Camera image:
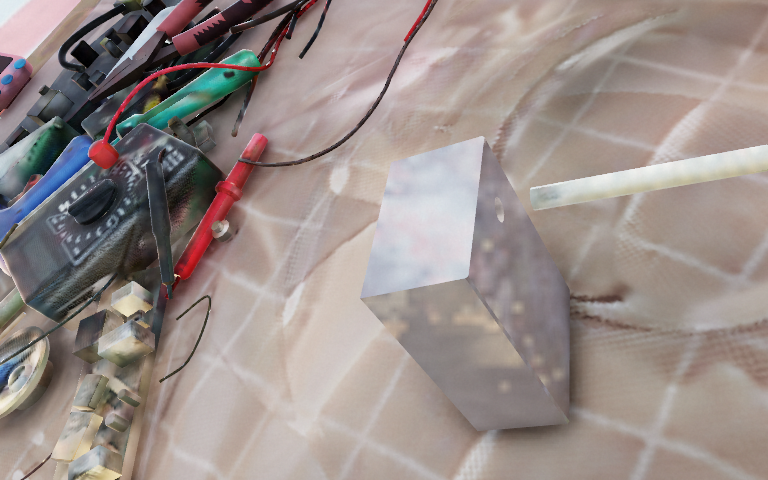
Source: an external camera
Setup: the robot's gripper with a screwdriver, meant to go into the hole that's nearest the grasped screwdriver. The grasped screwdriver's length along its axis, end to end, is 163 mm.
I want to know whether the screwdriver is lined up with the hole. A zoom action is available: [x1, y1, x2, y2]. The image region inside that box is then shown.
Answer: [460, 110, 660, 310]
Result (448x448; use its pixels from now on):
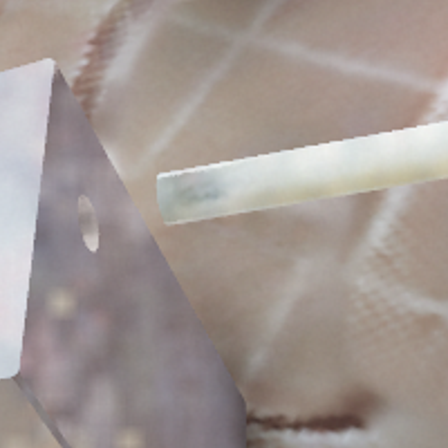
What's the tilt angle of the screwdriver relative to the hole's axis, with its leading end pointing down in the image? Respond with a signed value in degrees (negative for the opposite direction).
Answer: -1.9
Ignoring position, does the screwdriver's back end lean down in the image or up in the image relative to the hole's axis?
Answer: down
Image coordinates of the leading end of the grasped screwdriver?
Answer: (162, 200)
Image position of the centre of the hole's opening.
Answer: (88, 222)
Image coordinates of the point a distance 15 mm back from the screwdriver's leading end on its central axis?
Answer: (289, 174)
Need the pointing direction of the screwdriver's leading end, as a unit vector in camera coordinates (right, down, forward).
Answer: [-0.91, 0.18, 0.38]
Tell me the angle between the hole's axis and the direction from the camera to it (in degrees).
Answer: 71.5
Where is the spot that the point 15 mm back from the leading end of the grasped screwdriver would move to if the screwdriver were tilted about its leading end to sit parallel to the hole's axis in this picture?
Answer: (286, 170)
